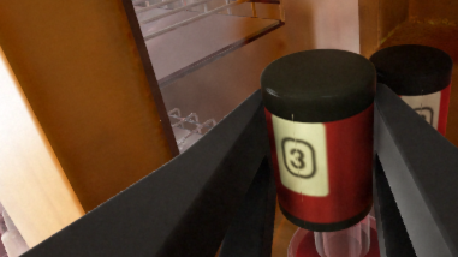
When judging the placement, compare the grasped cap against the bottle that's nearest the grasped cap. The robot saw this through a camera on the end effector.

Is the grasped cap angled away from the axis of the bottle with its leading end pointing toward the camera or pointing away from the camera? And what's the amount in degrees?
toward, 1°
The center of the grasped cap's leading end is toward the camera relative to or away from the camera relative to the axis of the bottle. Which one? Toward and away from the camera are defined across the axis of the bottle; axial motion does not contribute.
away
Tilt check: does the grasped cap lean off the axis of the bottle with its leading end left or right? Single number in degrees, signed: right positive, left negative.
-1
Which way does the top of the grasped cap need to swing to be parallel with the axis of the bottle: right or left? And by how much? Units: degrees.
left, 1°
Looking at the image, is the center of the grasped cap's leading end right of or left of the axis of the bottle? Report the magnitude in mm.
left, 3.2 mm
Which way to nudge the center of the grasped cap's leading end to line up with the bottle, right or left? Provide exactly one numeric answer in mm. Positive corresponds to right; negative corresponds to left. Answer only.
3.2
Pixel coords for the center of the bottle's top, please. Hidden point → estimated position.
(340, 207)
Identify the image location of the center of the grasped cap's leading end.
(325, 196)
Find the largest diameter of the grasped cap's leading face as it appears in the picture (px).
95 px
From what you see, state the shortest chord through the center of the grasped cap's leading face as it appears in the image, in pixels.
65 px
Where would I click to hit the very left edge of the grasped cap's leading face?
(278, 198)
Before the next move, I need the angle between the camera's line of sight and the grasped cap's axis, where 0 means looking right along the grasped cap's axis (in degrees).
48°
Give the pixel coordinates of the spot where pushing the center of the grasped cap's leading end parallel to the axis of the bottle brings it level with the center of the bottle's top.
(326, 203)
